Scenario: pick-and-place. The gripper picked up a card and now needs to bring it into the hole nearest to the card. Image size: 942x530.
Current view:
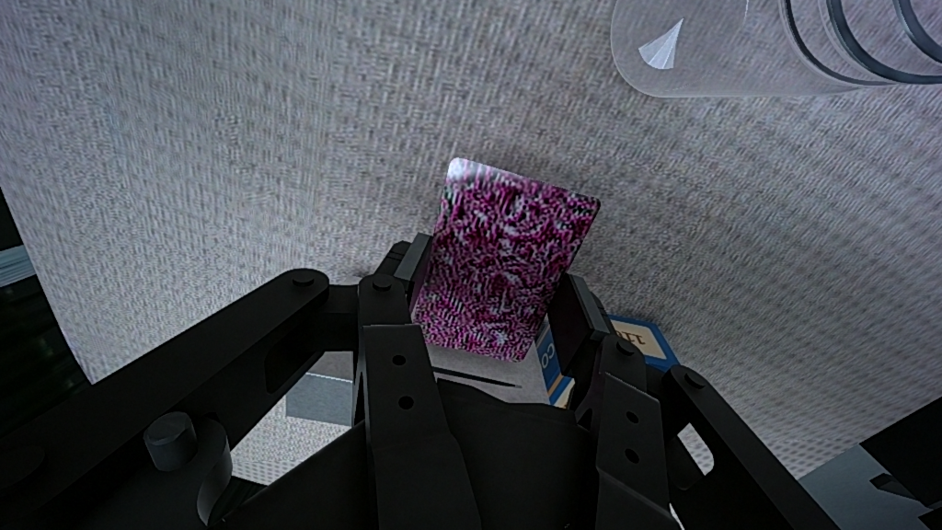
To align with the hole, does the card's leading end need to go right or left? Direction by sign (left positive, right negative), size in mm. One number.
+0.4
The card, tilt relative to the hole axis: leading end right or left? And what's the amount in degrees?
1° right
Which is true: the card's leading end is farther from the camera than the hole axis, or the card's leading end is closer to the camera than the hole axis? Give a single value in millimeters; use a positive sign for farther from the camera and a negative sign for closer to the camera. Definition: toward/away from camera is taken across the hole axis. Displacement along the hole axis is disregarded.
+7.8
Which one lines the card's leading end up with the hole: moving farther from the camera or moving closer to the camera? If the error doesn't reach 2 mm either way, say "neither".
Closer
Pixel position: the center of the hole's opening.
(457, 373)
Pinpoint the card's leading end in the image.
(466, 351)
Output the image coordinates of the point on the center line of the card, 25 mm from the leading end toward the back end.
(480, 312)
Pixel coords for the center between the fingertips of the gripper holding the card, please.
(494, 277)
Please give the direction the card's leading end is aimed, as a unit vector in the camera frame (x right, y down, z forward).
[-0.26, 0.84, 0.47]
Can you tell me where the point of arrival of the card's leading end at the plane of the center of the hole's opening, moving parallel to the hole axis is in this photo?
(462, 362)
